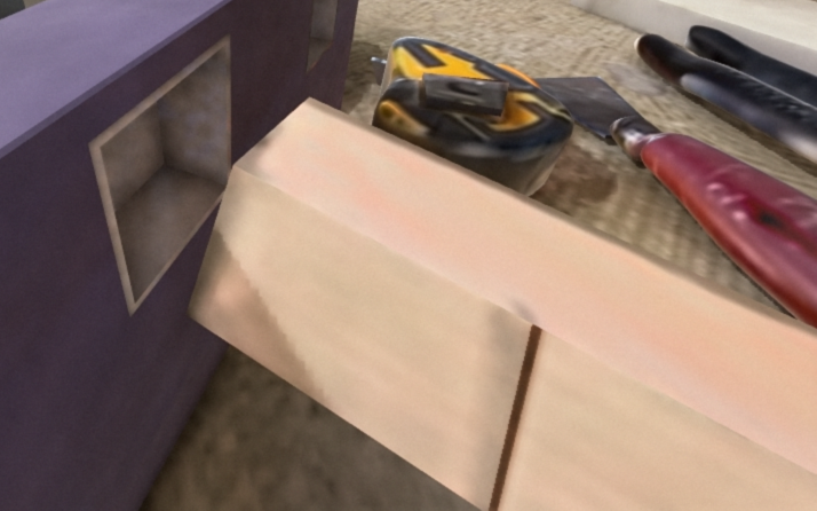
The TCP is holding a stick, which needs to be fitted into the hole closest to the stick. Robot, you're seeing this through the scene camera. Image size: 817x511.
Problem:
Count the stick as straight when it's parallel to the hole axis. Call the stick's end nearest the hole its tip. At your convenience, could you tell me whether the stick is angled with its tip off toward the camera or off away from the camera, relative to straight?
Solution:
Toward
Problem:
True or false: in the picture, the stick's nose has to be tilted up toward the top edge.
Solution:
False
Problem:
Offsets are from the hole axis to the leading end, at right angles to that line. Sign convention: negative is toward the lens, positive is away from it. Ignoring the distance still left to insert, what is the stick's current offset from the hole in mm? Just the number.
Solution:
-1.7
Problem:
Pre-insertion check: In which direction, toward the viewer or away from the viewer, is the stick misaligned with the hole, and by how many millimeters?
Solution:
Toward the viewer, 1.7 mm
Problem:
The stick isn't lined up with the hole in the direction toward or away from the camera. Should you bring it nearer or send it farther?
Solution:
Farther
